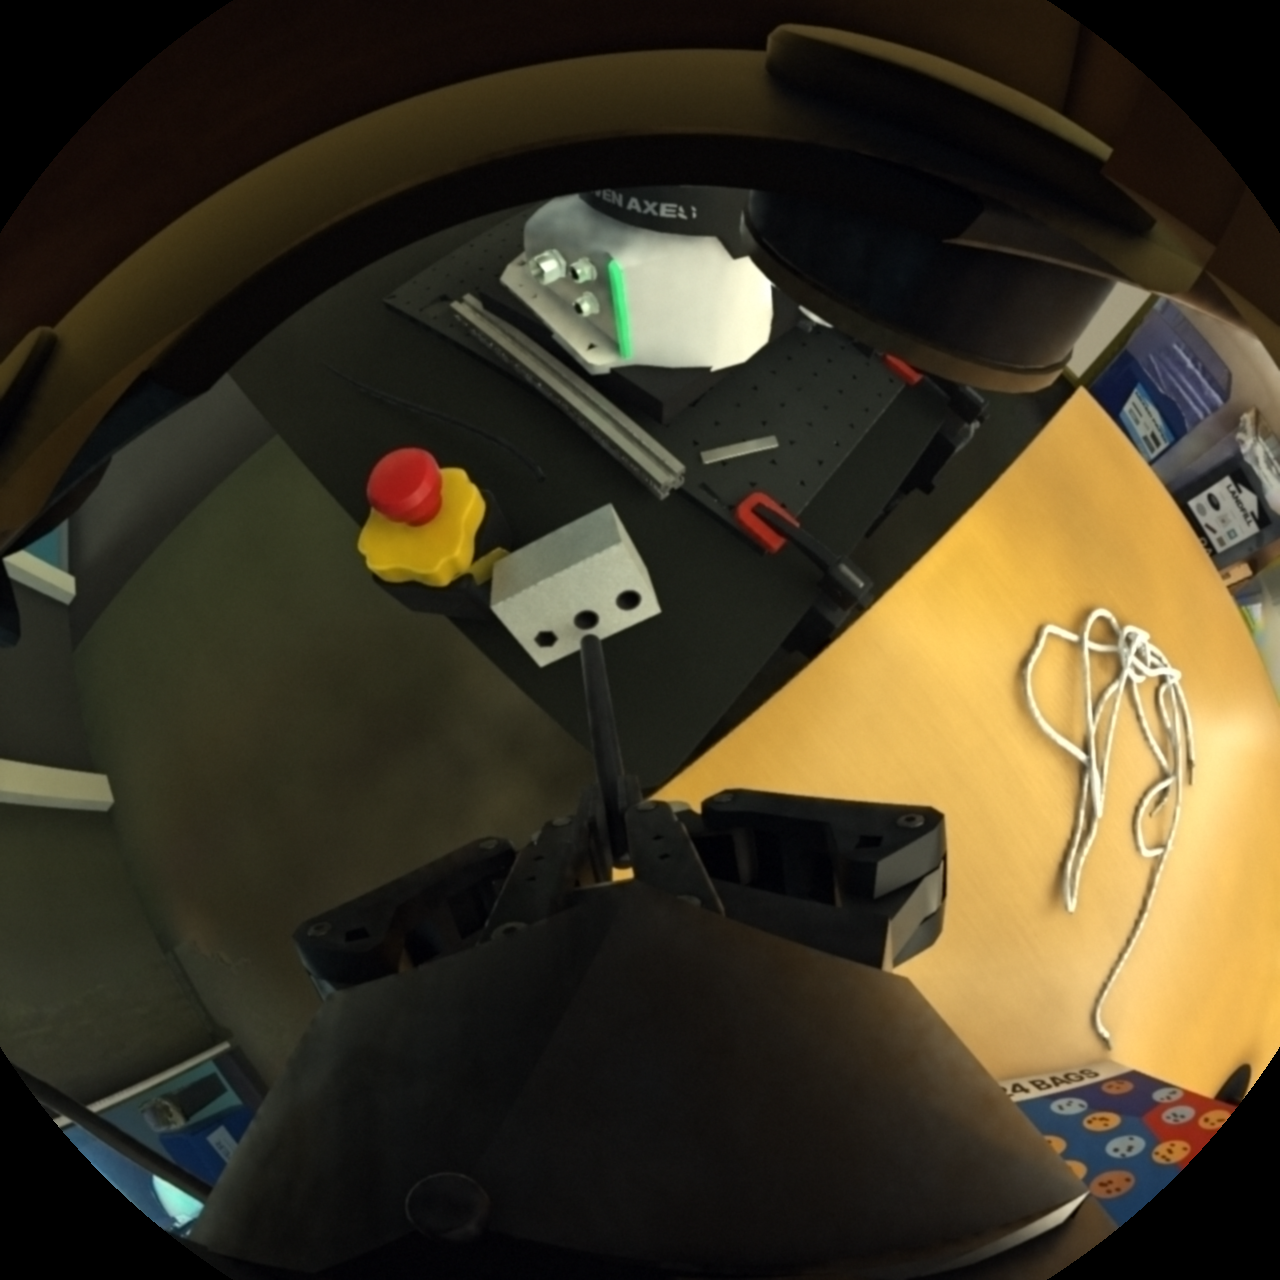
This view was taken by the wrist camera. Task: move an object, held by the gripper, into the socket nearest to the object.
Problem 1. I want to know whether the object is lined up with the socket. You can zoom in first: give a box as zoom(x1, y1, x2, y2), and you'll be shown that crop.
zoom(540, 580, 660, 700)
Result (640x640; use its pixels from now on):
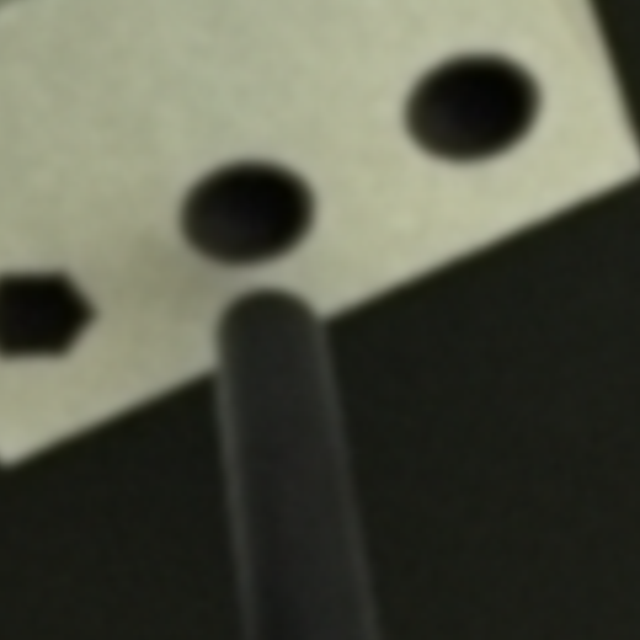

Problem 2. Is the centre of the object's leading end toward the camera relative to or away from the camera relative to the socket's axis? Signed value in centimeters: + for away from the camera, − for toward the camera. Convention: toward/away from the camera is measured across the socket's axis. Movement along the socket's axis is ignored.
0.38

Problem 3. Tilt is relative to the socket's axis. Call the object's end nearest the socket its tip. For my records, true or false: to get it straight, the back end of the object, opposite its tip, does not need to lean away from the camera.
False
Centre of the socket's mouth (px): [247, 213]
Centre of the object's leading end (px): [266, 319]
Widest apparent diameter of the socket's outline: 114 px
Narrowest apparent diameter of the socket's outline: 88 px
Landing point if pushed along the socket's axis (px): [254, 244]
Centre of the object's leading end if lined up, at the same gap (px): [259, 289]
